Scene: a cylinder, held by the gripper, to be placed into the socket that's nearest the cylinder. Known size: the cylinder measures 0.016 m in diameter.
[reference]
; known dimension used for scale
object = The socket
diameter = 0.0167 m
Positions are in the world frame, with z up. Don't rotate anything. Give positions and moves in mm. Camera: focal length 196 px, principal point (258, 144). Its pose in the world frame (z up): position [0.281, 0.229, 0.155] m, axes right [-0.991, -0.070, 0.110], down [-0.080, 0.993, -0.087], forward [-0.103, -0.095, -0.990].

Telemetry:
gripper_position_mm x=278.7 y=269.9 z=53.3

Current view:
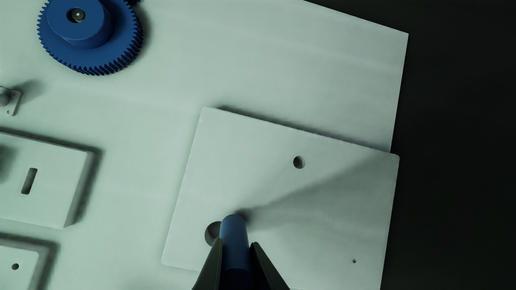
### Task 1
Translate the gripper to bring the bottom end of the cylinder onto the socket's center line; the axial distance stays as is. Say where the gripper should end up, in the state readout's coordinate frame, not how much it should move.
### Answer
x=288.1 y=277.3 z=53.3
